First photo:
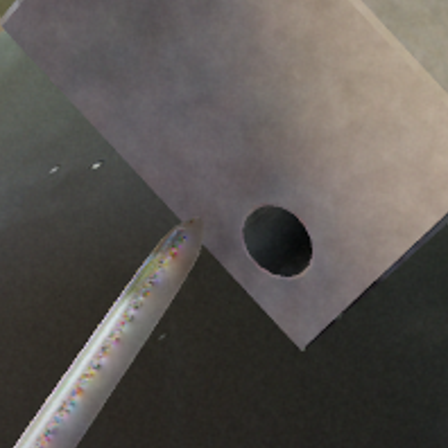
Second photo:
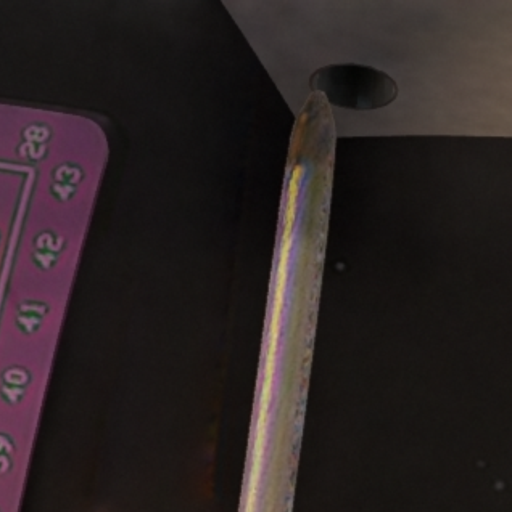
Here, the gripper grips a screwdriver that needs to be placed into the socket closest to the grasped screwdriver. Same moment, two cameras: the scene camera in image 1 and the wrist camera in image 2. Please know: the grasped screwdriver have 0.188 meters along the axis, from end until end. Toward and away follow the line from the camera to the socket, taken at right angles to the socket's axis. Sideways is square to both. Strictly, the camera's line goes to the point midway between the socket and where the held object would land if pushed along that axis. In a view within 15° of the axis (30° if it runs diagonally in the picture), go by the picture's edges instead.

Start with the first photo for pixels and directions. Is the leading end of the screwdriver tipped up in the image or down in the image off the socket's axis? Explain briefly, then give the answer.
Leading end at (199, 219)
30 mm back along its center line: (51, 431)
If it were straight, that would be at (15, 363)
The difference has a component of 74.9 px down in the image
At about 11.65 px/mm, that's 74.9 / 11.65 = 6.4 mm
Its rear end leans asin(6.4 / 30) = 12° that way, so its leading end points up in the image
=> Up

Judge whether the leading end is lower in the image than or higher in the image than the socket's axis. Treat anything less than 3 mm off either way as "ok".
Higher

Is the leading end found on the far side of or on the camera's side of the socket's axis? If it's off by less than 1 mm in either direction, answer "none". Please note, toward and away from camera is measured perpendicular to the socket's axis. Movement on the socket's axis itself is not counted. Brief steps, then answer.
The first photo: leading end at (199, 219), socket at (277, 241)
The second photo: leading end at (319, 91), socket at (353, 87)
Let g be the gap along the axis, d the offset away from the first photo's camera, and s the offset downward in the first photo
s ≈ -6.1 mm
In the first photo it looks 4.3 mm out along the axis: 0.65 g + 0.76 d + 0.01 s = 4.3
In the second photo it looks -2.8 mm across the axis (right is positive): -0.98 d + 0.21 s = -2.8
Solving: g = 4.9 mm, d = 1.5 mm
=> Far side
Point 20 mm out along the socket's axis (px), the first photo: (163, 334)
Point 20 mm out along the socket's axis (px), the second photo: (337, 269)
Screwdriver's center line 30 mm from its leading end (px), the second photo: (272, 418)
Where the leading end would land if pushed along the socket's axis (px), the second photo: (323, 49)
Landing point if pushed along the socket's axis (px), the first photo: (226, 198)

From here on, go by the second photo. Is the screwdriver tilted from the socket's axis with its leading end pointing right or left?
Right

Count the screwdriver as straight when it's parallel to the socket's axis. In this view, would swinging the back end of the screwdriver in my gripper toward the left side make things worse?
Yes
